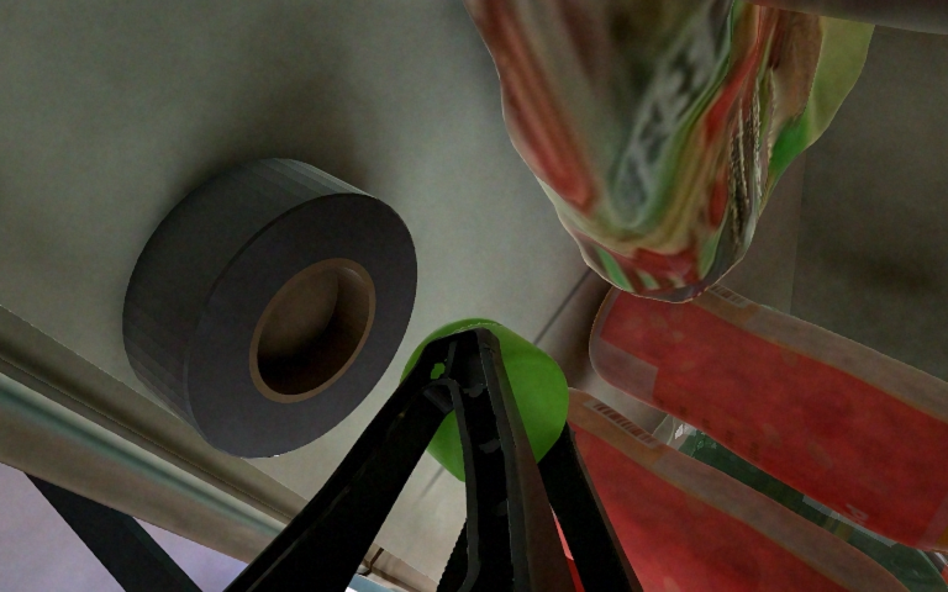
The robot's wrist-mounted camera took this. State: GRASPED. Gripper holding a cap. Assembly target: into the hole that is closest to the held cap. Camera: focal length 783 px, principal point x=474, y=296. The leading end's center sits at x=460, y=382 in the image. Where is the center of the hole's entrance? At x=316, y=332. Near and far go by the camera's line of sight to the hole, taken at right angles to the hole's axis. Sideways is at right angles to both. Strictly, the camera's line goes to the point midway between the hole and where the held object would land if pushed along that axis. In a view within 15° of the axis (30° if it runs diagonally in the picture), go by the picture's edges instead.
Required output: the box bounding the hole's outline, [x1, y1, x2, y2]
[257, 266, 369, 394]
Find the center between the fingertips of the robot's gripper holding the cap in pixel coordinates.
x=501, y=386
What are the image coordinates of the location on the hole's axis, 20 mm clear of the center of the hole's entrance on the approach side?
x=378, y=373
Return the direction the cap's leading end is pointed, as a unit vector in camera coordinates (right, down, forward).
[-0.53, -0.31, 0.79]
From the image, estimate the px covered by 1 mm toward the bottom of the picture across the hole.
4.5
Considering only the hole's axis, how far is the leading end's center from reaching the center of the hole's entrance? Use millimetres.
36 mm
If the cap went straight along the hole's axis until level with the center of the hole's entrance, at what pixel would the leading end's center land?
x=344, y=309
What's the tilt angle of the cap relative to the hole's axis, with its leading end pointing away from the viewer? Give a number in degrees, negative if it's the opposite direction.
21
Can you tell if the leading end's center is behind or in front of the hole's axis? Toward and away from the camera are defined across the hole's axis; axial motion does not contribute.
behind
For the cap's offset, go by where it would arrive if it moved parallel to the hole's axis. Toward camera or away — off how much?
4 mm away from the camera.
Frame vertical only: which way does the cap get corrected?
Toward the bottom
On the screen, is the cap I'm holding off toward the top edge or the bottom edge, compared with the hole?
top
